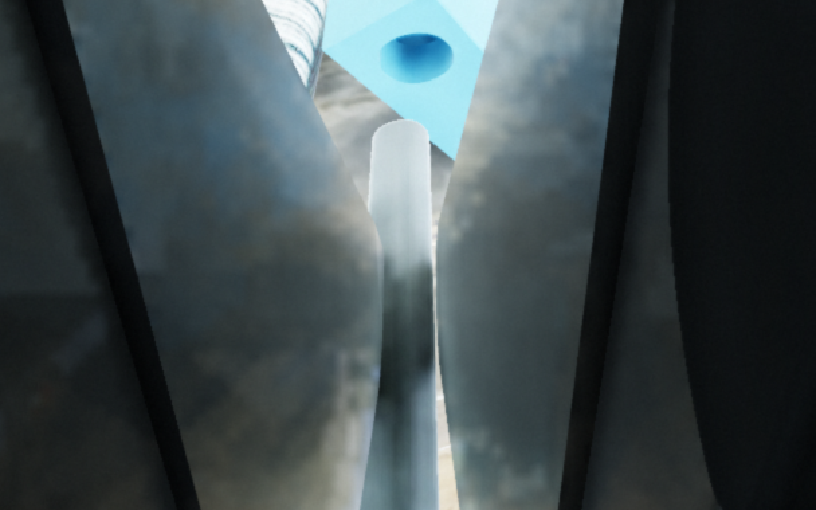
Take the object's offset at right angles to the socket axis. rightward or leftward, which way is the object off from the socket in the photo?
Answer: leftward
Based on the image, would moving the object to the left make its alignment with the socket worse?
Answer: Yes
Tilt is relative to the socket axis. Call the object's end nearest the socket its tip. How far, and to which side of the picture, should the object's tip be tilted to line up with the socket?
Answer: 2° to the right
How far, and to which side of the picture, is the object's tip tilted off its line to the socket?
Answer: 2° to the left
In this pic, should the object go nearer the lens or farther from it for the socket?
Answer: Nearer
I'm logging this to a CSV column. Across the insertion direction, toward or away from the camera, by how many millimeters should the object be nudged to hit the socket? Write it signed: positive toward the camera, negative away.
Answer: 0.7
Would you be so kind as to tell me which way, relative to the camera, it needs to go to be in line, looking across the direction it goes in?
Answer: Toward the camera
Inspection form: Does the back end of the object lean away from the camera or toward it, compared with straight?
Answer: The back end leans 5° toward the camera.
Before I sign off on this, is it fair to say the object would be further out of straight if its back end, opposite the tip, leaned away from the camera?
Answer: No
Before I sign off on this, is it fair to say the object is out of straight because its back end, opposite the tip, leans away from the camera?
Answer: No
